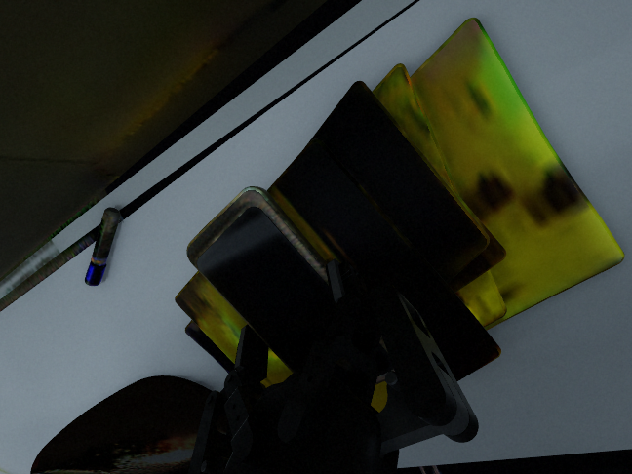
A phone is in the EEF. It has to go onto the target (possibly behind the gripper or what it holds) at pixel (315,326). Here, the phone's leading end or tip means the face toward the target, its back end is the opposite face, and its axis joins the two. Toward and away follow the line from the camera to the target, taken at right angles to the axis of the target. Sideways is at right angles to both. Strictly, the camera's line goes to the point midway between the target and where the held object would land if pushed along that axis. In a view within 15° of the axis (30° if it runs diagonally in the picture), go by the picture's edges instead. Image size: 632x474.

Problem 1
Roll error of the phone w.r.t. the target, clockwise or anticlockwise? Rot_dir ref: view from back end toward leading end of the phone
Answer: Clockwise

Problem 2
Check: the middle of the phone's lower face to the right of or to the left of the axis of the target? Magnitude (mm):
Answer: 21 mm left

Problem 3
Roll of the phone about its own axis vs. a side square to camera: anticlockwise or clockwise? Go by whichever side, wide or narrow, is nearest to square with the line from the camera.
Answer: Clockwise

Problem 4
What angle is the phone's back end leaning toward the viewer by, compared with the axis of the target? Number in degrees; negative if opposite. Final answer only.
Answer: 0

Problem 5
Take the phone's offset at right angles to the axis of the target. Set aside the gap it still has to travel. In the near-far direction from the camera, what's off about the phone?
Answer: It's too near the camera.

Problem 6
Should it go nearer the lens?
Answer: No

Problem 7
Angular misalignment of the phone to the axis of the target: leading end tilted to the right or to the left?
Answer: Left
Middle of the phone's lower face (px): [296, 303]
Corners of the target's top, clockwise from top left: [316, 133], [513, 363], [314, 449], [170, 299]
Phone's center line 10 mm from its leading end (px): [292, 309]
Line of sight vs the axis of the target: 32°
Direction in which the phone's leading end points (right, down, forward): [0.23, -0.36, 0.90]
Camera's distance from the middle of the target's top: 20.5 cm
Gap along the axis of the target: 6 mm
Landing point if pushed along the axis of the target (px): [298, 299]
